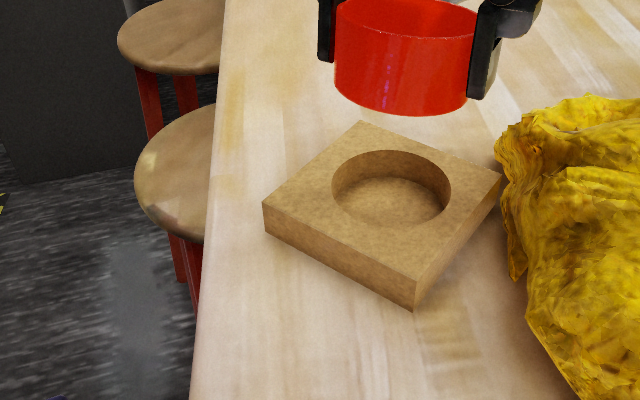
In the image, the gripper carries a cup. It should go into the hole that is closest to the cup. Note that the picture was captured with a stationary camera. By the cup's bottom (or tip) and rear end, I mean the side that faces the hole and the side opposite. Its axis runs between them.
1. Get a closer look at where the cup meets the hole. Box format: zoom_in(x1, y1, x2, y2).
zoom_in(190, 0, 530, 340)
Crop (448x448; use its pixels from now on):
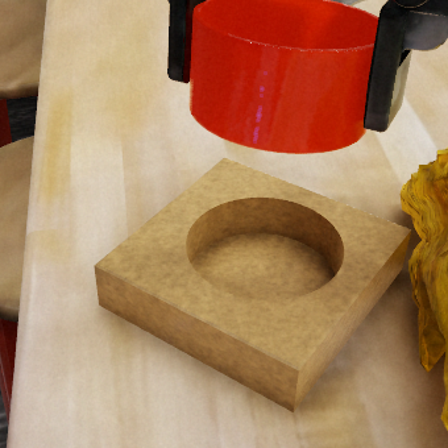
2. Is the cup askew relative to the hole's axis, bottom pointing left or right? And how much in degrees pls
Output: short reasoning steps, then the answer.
Bottom at [277, 117]
30 mm back along its center line: [290, 28]
If it were straight, that would be at [283, 33]
The difference has a component of 6.8 px right
At about 3.22 px/mm, that's 6.8 / 3.22 = 2.1 mm
Its rear end leans asin(2.1 / 30) = 4° that way, so its bottom points left
Answer: Left, 4°
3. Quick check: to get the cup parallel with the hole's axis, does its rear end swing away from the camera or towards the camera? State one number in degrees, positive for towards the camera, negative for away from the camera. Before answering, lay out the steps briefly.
If it were straight, the cup would be seen about 59° from end-on
It's seen about 68° from end-on
Its rear end leans 68 - 59 = 9° away from the camera, so its bottom points towards the camera
Answer: 9
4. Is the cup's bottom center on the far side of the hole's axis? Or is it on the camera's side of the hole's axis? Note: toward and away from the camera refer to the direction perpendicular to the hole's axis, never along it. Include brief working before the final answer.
Bottom at [277, 117], hole at [264, 244]
Gap along the axis ≈ 60.1 mm
Pushed straight in, it lands at [266, 251]
Its miss has a component of 6.5 px towards the camera
Scale that way ≈ 1.66 px/mm
Offset = 6.5 / 1.66 = 3.9 mm
Answer: Camera's side
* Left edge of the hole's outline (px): [186, 239]
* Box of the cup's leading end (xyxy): [189, 85, 365, 156]
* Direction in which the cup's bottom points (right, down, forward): [-0.07, 0.83, 0.55]
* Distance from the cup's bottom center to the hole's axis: 4.1 mm
